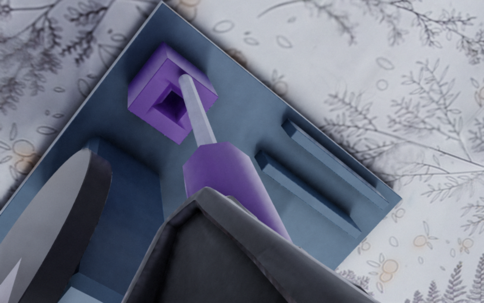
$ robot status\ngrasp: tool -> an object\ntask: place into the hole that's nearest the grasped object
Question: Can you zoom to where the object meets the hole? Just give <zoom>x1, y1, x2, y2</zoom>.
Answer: <zoom>110, 0, 260, 150</zoom>
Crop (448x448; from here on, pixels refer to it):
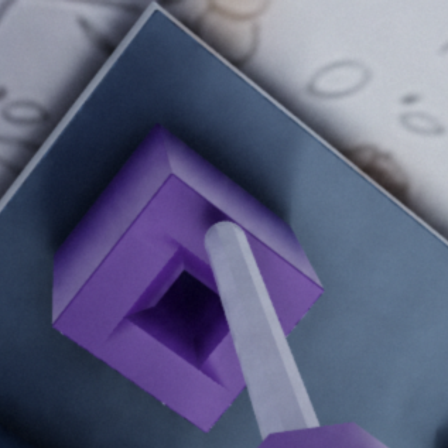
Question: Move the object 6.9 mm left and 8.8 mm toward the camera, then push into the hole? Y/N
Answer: No. That move goes the wrong way. Shift the object 6.9 mm left and 8.8 mm away from the camera. Then push it straight in.
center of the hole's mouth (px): (189, 308)
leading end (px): (223, 236)
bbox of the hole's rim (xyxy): [130, 250, 249, 363]
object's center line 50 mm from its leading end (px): (268, 368)
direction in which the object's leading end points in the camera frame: [-0.19, -0.39, 0.90]
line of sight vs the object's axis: 16 degrees
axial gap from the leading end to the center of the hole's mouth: 2.7 mm
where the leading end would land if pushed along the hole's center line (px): (221, 231)
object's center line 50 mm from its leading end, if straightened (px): (269, 362)
